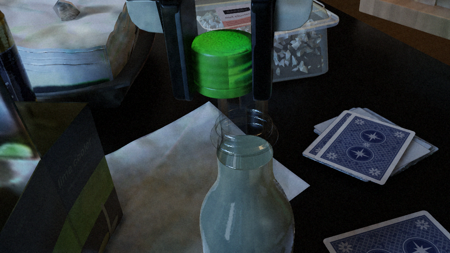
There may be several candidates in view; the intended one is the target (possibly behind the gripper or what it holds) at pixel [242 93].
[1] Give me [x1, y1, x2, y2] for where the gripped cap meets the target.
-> [140, 0, 300, 160]
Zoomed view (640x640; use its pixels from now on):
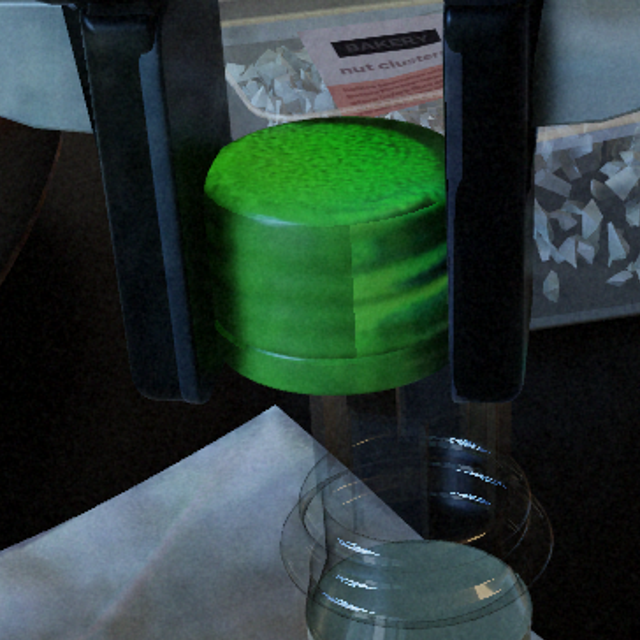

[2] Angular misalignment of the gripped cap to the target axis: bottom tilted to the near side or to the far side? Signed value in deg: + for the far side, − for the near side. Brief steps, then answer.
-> Bottom at (343, 330)
10 mm back along its center line: (338, 237)
If it were straight, that would be at (337, 238)
The difference has a component of 0.6 px to the far side
At about 4.63 px/mm, that's 0.6 / 4.63 = 0.1 mm
Its top leans asin(0.1 / 10) = 1° that way, so its bottom points to the near side
Answer: -1

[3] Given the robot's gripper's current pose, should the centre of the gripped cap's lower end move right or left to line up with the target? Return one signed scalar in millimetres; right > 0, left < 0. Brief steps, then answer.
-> Bottom at (343, 330), target at (410, 373)
Gap along the axis ≈ 5.7 mm
Pushed straight on, it lands at (346, 380)
Its miss has a component of 63.7 px left
Scale that way ≈ 9.91 px/mm
Offset = 63.7 / 9.91 = 6.4 mm
Answer: +6.4

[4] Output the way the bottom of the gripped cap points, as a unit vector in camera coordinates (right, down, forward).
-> [0.05, 0.82, 0.57]

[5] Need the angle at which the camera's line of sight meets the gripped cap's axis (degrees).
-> 62

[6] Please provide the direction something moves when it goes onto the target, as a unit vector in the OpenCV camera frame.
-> [0.06, 0.81, 0.58]
